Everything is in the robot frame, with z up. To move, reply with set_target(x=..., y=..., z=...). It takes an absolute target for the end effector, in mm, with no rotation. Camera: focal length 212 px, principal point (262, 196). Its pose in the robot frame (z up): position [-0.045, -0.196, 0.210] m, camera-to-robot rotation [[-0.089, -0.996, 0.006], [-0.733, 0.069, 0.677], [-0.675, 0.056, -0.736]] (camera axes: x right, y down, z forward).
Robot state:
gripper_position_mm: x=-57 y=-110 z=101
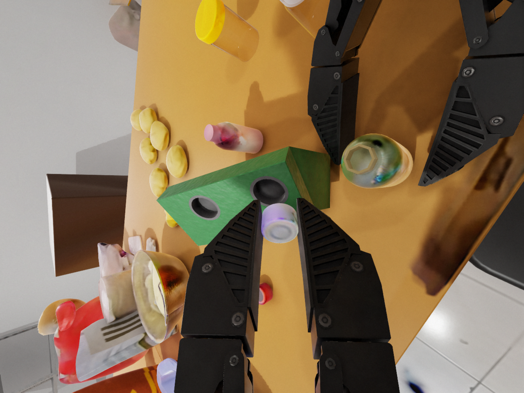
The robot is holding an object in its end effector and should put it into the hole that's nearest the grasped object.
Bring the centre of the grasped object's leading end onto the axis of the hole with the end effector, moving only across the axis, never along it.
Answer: set_target(x=-57, y=-98, z=106)
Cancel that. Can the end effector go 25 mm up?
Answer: set_target(x=-57, y=-110, z=126)
